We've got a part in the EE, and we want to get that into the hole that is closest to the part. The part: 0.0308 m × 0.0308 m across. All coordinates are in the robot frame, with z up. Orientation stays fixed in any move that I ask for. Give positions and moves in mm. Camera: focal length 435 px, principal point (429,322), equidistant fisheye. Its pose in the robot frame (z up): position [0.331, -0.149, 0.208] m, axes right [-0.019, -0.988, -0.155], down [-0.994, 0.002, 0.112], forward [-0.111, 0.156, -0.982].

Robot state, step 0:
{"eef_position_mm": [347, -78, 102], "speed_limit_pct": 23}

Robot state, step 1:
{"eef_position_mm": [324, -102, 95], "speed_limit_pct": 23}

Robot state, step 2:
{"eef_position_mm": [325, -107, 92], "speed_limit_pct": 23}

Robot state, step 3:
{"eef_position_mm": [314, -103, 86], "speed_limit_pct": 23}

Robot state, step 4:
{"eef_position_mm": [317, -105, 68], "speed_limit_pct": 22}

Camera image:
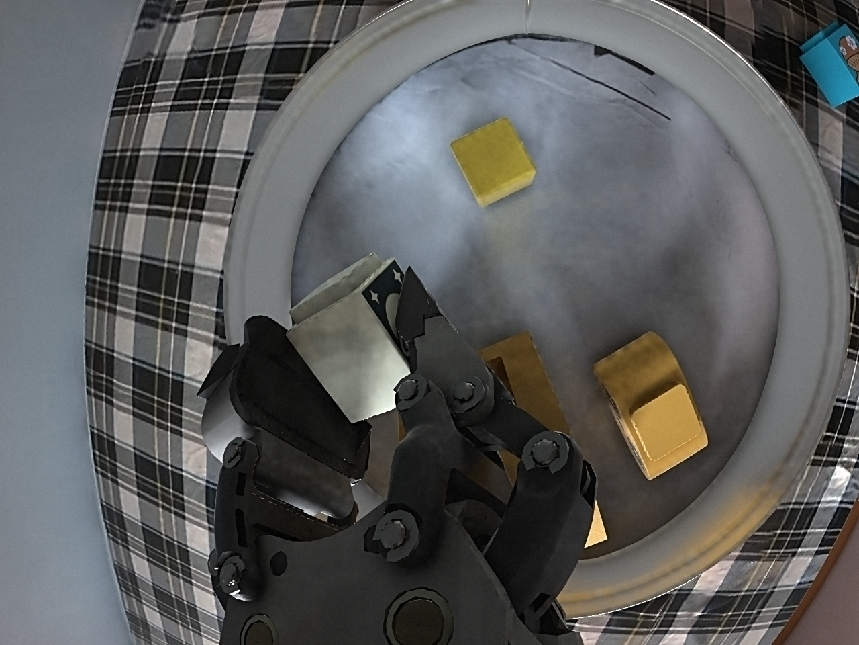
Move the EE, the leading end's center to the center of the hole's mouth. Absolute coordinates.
[306, -126, 50]
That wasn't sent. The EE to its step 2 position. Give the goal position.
[325, -107, 92]
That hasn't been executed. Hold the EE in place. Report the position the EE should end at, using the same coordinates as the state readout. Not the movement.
[317, -105, 68]
